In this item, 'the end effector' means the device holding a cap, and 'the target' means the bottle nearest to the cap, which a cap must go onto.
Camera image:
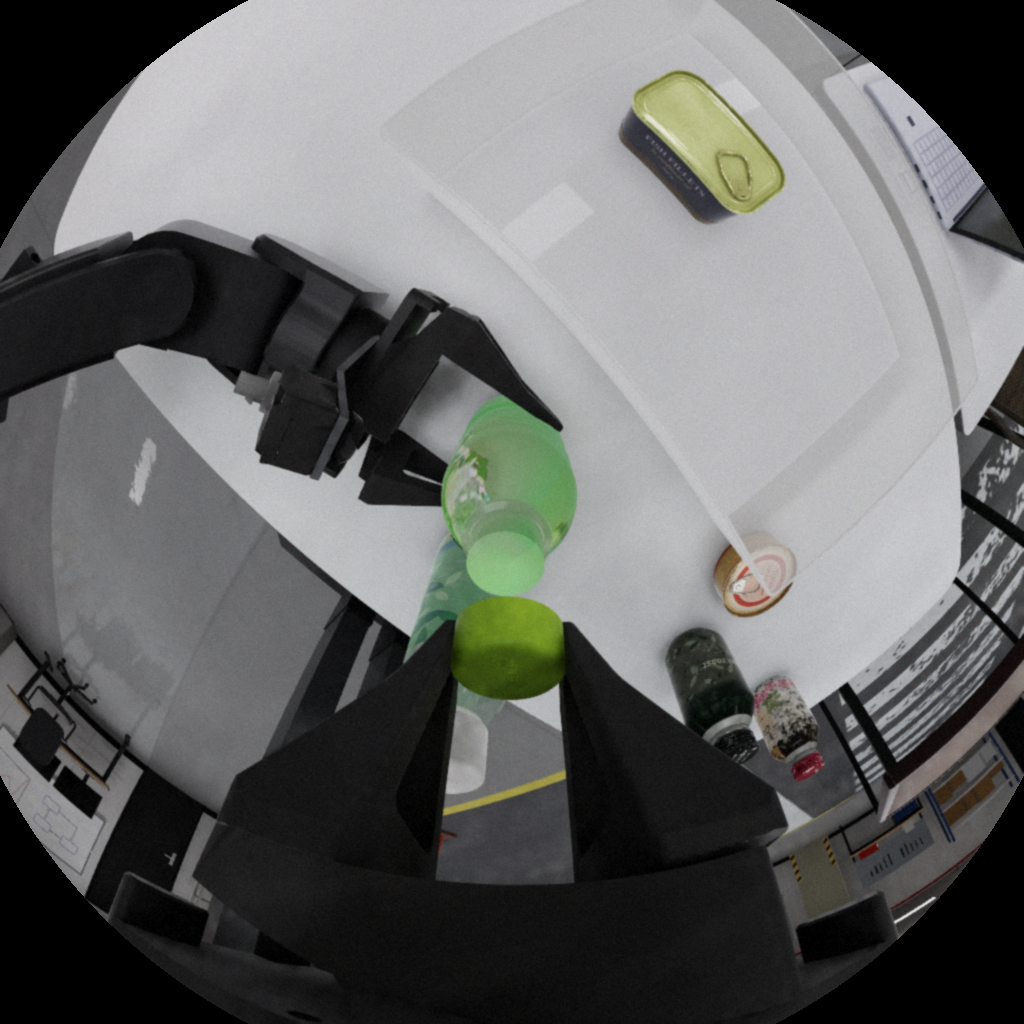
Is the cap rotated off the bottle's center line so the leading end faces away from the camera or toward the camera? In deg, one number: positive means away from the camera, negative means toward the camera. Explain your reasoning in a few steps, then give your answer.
Leading end at (509, 633)
10 mm back along its center line: (508, 663)
If it were straight, that would be at (508, 660)
The difference has a component of 3.5 px away from the camera
At about 2.53 px/mm, that's 3.5 / 2.53 = 1.4 mm
Its rear end leans asin(1.4 / 10) = 8° that way, so its leading end points toward the camera
Answer: -8
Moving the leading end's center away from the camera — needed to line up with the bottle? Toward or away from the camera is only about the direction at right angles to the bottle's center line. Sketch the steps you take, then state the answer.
Leading end at (509, 633), bottle at (505, 565)
Gap along the axis ≈ 27.2 mm
Pushed straight on, it lands at (510, 576)
Its miss has a component of 10.8 px away from the camera
Scale that way ≈ 2.48 px/mm
Offset = 10.8 / 2.48 = 4.4 mm
Answer: No
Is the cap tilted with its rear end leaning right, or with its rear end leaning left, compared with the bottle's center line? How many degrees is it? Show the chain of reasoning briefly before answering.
Leading end at (509, 633)
10 mm back along its center line: (508, 663)
If it were straight, that would be at (508, 660)
The difference has a component of 0.4 px left
At about 3.87 px/mm, that's 0.4 / 3.87 = 0.1 mm
Its rear end leans asin(0.1 / 10) = 1° that way, so its leading end points right
Answer: 1° left
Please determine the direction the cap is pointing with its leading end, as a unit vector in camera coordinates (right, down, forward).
[0.03, -0.56, 0.83]
